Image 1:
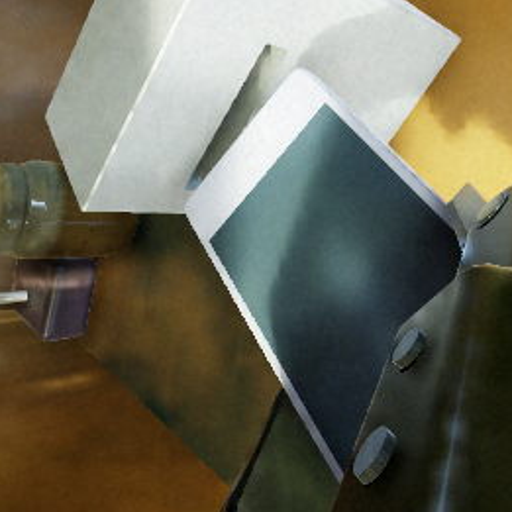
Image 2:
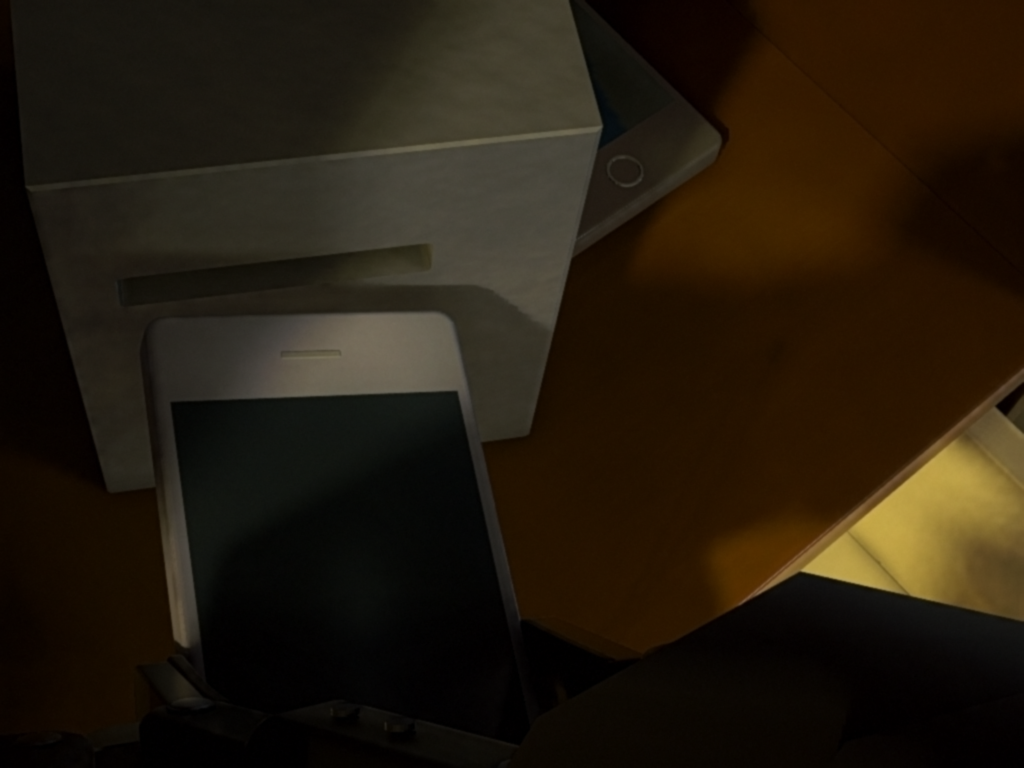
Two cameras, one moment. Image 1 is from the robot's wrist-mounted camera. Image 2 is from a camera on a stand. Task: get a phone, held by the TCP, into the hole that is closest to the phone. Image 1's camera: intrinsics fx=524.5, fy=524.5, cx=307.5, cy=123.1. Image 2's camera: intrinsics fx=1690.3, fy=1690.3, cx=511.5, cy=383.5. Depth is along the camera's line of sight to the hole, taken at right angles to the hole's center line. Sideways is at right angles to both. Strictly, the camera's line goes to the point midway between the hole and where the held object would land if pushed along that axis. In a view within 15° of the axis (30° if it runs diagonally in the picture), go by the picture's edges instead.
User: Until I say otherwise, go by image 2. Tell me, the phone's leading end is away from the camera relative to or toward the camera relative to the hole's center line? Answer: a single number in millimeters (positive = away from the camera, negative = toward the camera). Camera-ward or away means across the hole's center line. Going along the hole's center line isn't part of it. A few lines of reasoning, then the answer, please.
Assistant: Image 2: leading end at x=299, y=321, hole at x=277, y=274
Image 1: leading end at x=246, y=138, hole at x=234, y=122
Let g be the gap along the axis, d the offset away from image 2's camera, and s the offset to the right in image 2
s ≈ 2.5 mm
In image 2 it looks 8.2 mm out along the axis: 0.85 g + 0.52 d = 8.2
In image 1 it looks -0.2 mm across the axis (right is positive): 0.58 d + 0.81 s = -0.2
Solving: g = 12.0 mm, d = -3.8 mm
Answer: -3.8
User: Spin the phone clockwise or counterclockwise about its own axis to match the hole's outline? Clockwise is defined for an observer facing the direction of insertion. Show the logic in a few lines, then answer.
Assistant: Across its leading end, its midline runs from x=146, y=323 to x=443, y=319
Matched to the hole, that would run from x=145, y=341 to x=449, y=302
So it's rolled about 13° clockwise
Answer: Counterclockwise
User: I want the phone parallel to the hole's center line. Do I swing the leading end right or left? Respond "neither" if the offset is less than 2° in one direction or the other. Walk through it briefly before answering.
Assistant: Leading end at x=299, y=321
50 mm back along its center line: x=349, y=602
If it were straight, that would be at x=346, y=603
The difference has a component of 3.2 px right
At about 6.63 px/mm, that's 3.2 / 6.63 = 0.5 mm
Its tail end leans asin(0.5 / 50) = 1° that way, so its leading end points left
Answer: neither
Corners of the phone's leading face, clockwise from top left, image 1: x=296, y=63, x=312, y=74, x=200, y=207, x=181, y=202
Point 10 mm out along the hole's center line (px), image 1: x=250, y=142
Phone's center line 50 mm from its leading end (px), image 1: x=351, y=274
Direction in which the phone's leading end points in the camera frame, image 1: [-0.53, -0.57, 0.62]
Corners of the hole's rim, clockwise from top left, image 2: x=114, y=279, x=433, y=242, x=430, y=270, x=120, y=307
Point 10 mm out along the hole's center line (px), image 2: x=285, y=325
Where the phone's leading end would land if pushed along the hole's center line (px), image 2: x=290, y=261
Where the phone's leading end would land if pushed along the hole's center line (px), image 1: x=227, y=114
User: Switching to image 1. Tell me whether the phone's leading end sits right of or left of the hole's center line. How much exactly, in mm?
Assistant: Left, 0.2 mm
